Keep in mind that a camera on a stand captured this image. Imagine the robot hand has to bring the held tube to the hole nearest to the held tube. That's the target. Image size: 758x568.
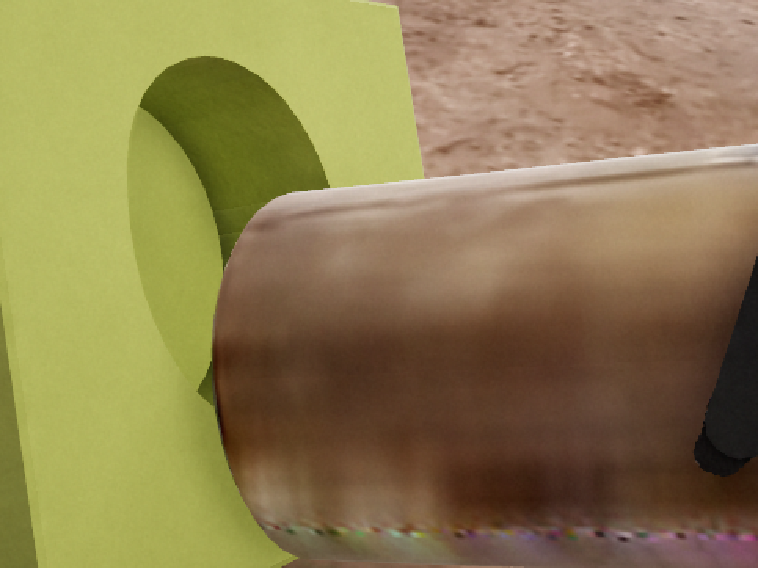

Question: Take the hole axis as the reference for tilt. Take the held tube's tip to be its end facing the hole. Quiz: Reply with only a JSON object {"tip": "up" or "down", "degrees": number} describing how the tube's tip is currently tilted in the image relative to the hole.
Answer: {"tip": "up", "degrees": 4}
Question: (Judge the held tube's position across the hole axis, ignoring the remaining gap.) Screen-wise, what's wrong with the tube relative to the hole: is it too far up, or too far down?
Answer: It's too far down on the screen.
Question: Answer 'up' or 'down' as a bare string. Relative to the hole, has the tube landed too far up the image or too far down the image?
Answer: down
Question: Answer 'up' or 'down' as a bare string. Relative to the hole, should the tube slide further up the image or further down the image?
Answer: up
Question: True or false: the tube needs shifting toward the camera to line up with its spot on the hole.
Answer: True
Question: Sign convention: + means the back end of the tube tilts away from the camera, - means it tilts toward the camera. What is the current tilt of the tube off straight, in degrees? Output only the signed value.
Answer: +2
